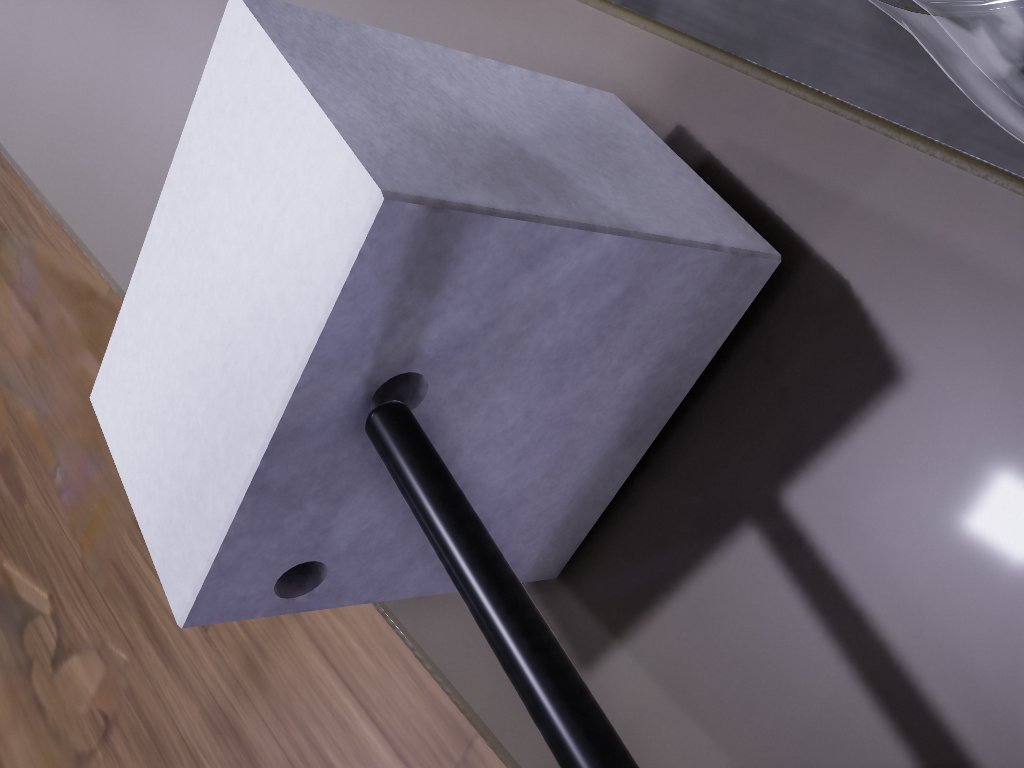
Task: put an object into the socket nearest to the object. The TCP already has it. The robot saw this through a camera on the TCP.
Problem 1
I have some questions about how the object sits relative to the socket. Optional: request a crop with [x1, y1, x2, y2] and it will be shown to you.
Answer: [240, 260, 570, 590]
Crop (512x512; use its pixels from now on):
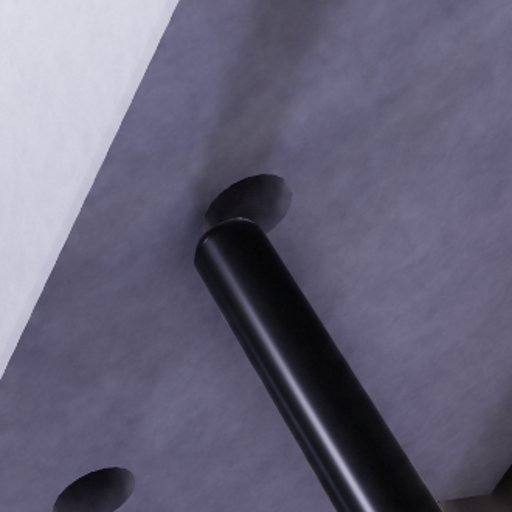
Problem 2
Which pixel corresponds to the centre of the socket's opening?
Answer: [247, 211]
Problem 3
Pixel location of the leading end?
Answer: [221, 237]
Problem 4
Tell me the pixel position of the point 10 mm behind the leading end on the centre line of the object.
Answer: [301, 367]
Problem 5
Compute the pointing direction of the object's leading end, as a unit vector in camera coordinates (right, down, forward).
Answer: [-0.51, -0.72, 0.47]
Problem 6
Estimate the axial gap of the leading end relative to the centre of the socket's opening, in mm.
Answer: 1.2 mm
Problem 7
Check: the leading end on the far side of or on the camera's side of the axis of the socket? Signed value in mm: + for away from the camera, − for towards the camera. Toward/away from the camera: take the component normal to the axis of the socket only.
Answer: -0.7
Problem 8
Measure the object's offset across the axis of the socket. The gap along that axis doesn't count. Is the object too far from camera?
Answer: No
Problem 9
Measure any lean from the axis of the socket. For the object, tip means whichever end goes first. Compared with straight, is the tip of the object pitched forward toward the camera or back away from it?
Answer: The tip is pitched forward toward the camera.
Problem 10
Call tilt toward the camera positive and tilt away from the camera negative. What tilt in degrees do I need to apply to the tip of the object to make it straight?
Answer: -7°
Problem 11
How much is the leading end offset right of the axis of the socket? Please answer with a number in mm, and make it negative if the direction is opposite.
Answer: -2.1
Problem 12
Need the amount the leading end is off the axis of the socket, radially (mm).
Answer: 2.2 mm
